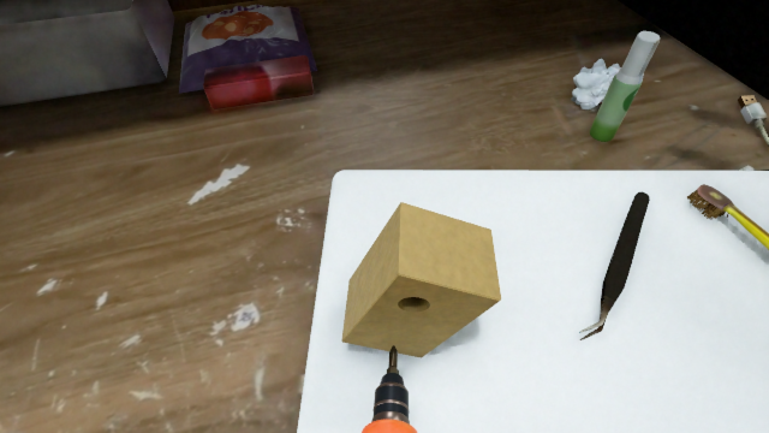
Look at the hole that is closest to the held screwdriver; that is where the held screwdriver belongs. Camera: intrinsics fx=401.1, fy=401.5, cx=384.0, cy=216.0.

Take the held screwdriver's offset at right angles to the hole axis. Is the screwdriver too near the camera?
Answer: No
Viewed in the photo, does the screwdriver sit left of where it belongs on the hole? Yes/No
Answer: Yes
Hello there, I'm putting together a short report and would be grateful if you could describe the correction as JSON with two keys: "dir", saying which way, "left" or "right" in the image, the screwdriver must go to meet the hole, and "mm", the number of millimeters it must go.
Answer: {"dir": "right", "mm": 7.0}
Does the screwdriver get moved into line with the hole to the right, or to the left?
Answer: right
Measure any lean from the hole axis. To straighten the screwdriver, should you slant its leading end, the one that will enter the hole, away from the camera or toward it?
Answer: toward
